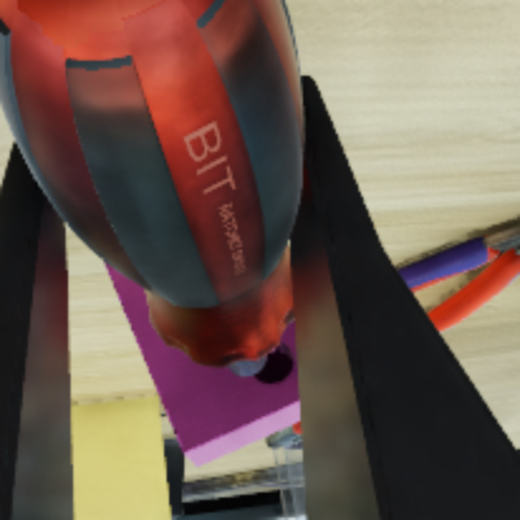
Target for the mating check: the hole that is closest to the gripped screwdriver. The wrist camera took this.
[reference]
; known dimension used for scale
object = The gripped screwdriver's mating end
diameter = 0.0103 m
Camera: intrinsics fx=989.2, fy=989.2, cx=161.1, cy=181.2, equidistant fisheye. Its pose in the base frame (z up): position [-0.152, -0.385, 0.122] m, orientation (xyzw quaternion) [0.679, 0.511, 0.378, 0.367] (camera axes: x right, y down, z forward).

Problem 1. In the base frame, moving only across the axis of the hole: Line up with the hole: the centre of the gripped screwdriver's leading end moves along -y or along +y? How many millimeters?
+y, 5.0 mm

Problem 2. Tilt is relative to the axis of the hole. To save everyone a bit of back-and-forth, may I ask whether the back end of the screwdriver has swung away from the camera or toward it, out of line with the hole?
Toward

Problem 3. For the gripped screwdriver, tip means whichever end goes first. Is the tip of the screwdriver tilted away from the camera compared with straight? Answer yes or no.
yes

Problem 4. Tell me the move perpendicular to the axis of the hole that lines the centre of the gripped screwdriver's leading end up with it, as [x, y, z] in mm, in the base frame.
[0.0, 5.0, -1.3]

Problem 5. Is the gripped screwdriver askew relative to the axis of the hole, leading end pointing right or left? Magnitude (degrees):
Left, 1°

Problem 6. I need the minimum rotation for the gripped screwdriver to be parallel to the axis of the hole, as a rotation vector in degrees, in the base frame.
[0, -2, 2]

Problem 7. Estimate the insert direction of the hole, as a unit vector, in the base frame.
[1.00, 0.00, 0.00]
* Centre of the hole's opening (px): [271, 361]
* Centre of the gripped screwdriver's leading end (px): [245, 355]
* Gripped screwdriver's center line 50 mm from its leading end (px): [225, 295]
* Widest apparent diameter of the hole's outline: 45 px
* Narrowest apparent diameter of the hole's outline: 43 px
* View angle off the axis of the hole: 15°
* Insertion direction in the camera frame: [0.19, 0.42, 0.89]
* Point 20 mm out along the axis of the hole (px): [263, 339]
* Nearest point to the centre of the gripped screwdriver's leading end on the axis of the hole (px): [265, 346]
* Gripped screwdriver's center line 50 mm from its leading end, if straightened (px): [214, 286]
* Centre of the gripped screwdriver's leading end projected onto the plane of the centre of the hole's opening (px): [251, 370]
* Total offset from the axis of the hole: 5.2 mm
